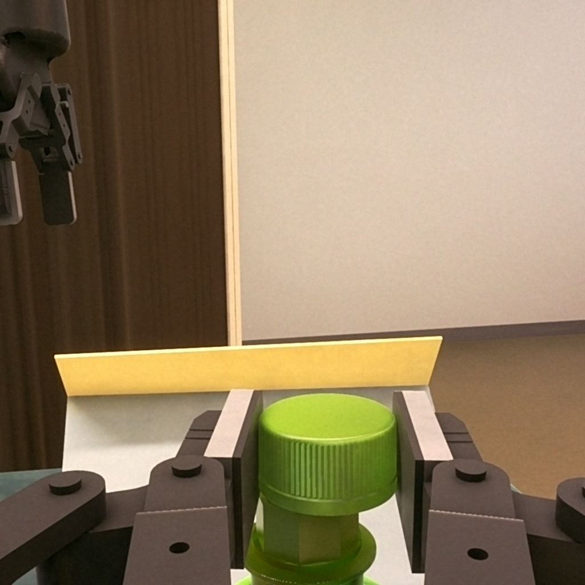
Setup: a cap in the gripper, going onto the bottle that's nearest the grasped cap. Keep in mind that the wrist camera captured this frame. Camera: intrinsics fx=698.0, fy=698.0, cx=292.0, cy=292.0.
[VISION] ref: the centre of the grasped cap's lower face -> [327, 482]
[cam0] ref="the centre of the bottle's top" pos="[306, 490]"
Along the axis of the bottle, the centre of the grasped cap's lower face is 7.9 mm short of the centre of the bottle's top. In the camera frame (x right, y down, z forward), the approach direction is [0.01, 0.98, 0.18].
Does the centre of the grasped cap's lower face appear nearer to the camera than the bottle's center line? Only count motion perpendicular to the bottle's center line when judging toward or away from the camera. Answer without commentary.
Yes
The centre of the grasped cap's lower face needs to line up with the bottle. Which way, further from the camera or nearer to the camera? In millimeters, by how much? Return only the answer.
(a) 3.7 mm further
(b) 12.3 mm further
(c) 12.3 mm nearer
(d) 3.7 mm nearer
b
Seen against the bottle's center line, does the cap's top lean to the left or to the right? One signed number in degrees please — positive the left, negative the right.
0
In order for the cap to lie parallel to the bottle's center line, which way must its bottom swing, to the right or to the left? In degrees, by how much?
0°
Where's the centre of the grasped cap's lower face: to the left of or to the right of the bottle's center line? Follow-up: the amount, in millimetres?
4.8 mm right
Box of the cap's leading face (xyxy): [258, 454, 397, 516]
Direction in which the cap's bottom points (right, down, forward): [0.01, 0.98, 0.18]
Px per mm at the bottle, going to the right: 4.2
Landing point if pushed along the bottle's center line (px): [327, 515]
